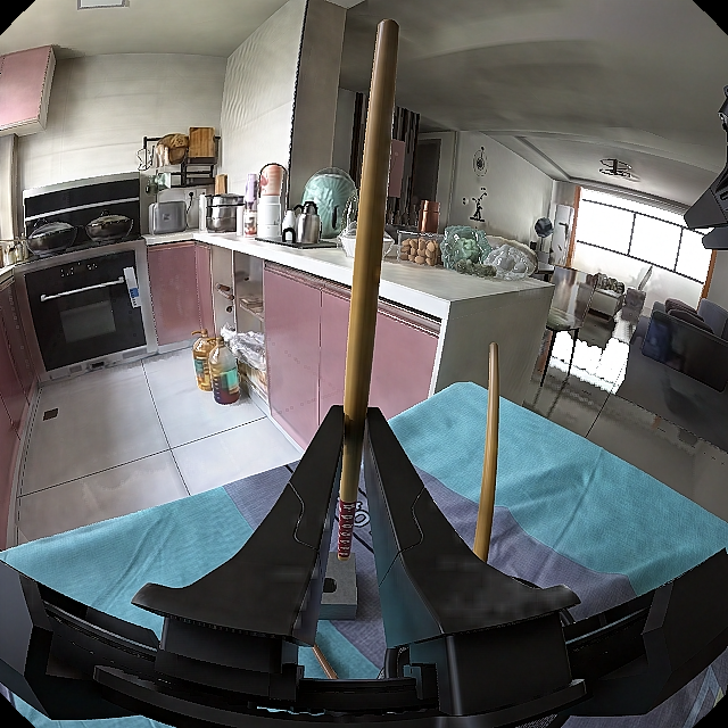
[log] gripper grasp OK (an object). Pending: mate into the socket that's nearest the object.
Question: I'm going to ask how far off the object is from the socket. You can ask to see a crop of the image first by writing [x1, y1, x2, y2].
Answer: [280, 500, 400, 620]
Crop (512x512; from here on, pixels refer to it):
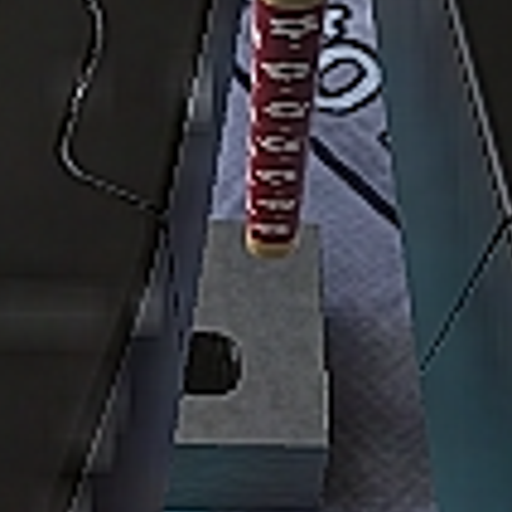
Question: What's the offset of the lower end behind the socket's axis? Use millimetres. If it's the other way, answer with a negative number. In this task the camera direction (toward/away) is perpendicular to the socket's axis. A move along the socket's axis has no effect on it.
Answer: 13
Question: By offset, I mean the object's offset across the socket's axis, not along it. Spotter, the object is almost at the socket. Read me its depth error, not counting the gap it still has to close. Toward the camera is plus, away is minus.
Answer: -13 mm
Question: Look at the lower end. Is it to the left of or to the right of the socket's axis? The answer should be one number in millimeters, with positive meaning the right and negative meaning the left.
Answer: 9
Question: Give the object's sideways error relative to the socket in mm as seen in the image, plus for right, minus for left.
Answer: +9 mm
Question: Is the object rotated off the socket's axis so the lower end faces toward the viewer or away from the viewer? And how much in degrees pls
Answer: Away, 12 degrees
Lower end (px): (272, 238)
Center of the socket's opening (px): (203, 363)
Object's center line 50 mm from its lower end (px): (282, 109)
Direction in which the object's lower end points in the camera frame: [-0.07, 0.78, 0.63]
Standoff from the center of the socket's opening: 19 mm
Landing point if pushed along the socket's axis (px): (267, 297)
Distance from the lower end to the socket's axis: 16 mm
